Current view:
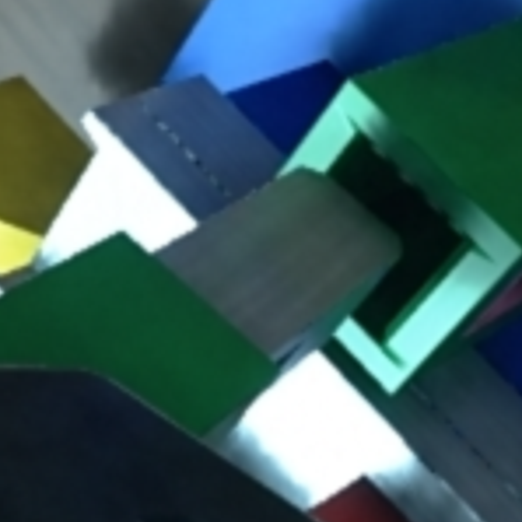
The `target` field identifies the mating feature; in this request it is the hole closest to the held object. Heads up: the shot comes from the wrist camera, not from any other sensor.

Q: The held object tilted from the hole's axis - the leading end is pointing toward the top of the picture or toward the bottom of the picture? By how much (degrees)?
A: Up, 4°
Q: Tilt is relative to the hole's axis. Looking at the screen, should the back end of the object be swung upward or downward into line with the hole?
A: upward
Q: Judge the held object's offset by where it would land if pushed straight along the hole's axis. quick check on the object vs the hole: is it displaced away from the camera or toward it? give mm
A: away from the camera, 3.0 mm
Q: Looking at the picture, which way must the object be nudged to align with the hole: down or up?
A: Down
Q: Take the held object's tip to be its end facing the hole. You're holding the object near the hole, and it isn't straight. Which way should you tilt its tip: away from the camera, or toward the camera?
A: toward
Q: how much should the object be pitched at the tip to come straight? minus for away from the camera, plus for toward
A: +10°
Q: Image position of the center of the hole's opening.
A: (370, 241)
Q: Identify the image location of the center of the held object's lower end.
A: (333, 241)
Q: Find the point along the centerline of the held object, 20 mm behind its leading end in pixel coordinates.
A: (259, 293)
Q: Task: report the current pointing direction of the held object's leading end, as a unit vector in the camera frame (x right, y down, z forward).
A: [0.54, -0.33, 0.77]
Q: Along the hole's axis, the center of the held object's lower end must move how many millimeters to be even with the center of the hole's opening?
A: 1.8 mm
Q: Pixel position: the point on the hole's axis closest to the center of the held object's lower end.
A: (361, 245)
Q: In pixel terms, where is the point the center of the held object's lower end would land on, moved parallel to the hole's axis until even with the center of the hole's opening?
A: (342, 237)
